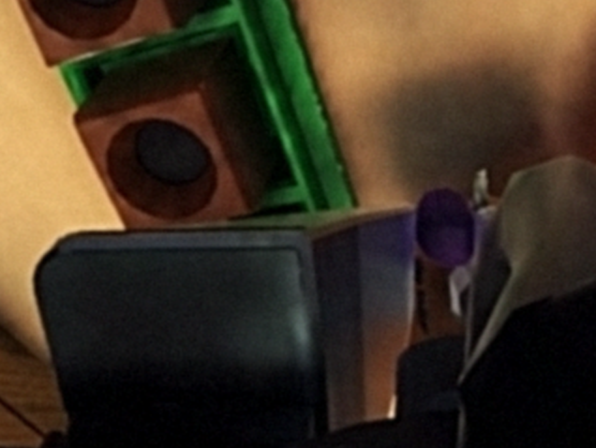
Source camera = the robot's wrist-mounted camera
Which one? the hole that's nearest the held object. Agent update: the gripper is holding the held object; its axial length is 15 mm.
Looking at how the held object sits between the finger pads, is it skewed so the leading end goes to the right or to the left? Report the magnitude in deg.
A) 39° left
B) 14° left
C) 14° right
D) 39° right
C

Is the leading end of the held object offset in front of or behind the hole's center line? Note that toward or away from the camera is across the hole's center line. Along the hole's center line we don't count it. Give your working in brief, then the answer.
Leading end at (457, 257), hole at (490, 286)
Gap along the axis ≈ 9.4 mm
Pushed straight in, it lands at (467, 279)
Its miss has a component of 14.7 px away from the viewer
Scale that way ≈ 4.43 px/mm
Offset = 14.7 / 4.43 = 3.3 mm
So: Behind

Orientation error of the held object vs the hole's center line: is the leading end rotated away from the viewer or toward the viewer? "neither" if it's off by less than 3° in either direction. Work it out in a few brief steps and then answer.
If it were straight, the held object would be seen about 31° from end-on
It's seen about 47° from end-on
Its tail end leans 47 - 31 = 16° away from the viewer, so its leading end points toward the viewer
So: Toward
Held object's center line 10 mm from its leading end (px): (443, 219)
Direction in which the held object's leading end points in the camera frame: [0.28, 0.69, 0.67]
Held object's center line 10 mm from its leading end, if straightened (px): (445, 230)
